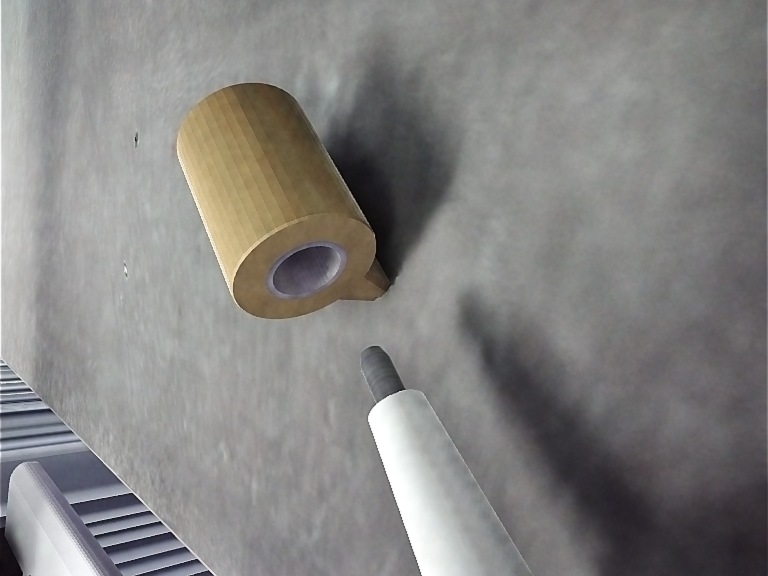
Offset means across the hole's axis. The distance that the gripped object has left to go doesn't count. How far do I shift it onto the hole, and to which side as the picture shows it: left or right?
4 mm to the left
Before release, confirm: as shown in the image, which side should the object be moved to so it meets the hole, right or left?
Left
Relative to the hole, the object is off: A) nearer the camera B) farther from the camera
B
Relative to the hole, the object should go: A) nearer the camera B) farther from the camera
A
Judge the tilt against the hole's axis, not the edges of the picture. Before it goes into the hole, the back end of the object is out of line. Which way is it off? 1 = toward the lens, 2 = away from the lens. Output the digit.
1
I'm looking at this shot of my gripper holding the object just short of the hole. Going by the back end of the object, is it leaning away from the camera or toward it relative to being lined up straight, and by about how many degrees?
Toward the camera, 6°
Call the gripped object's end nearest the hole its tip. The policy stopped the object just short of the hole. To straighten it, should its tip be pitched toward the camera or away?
Its tip should be pitched toward the camera.
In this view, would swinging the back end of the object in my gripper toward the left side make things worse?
Yes
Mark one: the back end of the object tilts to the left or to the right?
left
